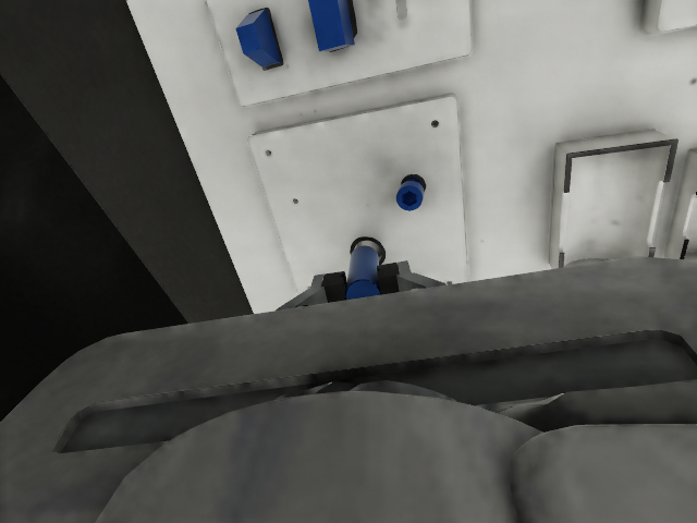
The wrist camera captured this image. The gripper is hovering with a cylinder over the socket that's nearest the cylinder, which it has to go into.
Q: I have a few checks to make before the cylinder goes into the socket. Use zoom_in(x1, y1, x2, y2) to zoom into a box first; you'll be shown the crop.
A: zoom_in(270, 200, 400, 330)
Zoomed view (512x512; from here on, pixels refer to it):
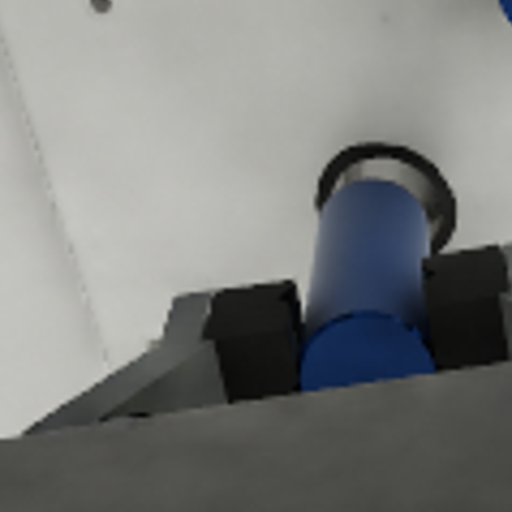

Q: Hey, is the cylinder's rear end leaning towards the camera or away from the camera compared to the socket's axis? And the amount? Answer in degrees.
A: Towards, 15°

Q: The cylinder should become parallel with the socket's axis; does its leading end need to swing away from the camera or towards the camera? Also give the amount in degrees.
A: Towards, 15°

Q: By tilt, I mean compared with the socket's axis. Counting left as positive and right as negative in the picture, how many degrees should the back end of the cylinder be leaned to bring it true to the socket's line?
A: 7°

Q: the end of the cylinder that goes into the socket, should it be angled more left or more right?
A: right

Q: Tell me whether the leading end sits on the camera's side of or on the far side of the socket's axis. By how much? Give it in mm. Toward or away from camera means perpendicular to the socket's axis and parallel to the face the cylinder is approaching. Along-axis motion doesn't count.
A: Camera's side, 2.2 mm

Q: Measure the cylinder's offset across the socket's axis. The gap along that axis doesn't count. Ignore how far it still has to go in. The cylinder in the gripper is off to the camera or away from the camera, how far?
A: To the camera, 2.2 mm.

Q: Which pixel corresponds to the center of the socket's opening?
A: (386, 208)

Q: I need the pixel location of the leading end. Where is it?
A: (372, 230)

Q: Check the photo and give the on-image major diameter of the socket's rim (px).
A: 113 px

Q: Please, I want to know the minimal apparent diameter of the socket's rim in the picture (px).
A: 96 px

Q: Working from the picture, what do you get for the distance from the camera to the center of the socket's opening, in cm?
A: 21.5 cm

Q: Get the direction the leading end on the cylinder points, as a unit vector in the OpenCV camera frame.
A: [0.06, -0.33, 0.94]

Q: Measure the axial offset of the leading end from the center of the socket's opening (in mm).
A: 10.6 mm

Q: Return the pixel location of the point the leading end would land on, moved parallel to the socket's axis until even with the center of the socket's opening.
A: (387, 195)

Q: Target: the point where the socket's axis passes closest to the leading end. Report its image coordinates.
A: (371, 243)
